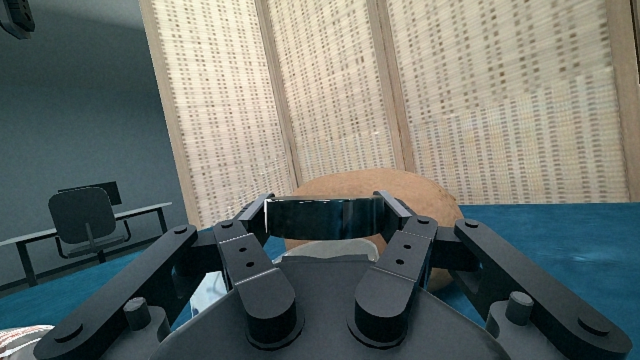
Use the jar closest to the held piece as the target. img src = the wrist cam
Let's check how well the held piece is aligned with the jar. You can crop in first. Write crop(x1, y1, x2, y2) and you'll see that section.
crop(240, 120, 460, 340)
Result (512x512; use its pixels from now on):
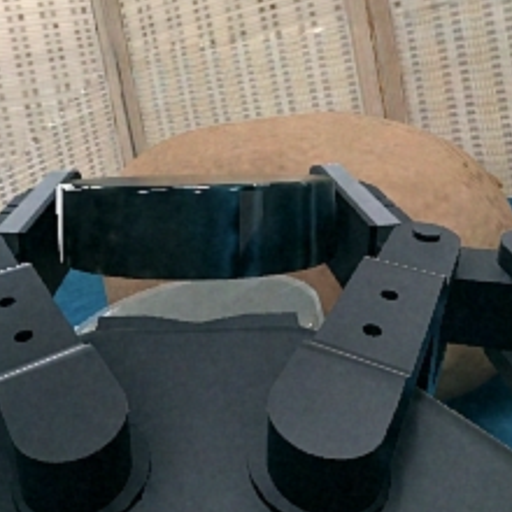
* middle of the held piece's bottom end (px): (196, 251)
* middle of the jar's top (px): (188, 318)
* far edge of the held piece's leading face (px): (188, 232)
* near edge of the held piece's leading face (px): (210, 280)
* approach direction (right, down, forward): [0.21, 0.98, 0.07]
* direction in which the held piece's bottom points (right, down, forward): [0.02, 1.00, -0.03]
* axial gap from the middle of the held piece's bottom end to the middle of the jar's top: 11 mm
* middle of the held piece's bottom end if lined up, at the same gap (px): (177, 270)
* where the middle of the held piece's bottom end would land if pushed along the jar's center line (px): (206, 294)
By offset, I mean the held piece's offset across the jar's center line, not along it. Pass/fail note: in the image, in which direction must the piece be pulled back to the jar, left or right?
Left
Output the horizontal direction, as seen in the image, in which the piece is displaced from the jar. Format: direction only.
right
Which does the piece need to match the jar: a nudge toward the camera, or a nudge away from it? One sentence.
It needs a nudge toward the camera.
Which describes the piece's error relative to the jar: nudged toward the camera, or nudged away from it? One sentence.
It's nudged away from the camera.
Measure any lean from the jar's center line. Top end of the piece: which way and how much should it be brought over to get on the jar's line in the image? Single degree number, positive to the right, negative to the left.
-11°
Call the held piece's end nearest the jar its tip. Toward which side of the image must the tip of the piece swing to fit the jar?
Right
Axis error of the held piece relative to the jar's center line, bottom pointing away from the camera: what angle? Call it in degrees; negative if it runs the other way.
-5
